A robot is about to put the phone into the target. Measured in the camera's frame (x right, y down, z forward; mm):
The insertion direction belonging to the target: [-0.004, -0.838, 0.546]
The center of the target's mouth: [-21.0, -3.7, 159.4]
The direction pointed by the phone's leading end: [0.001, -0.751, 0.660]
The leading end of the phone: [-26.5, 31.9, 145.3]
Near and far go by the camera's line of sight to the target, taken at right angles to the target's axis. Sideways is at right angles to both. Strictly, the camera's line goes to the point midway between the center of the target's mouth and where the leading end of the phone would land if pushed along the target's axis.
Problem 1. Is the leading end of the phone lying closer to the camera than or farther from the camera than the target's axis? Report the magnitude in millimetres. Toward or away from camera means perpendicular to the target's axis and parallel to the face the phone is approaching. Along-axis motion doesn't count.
farther, 8.4 mm

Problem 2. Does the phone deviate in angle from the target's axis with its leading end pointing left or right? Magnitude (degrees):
right, 2°

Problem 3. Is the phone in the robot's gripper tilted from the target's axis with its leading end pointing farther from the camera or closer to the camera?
farther

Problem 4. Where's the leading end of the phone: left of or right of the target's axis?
left
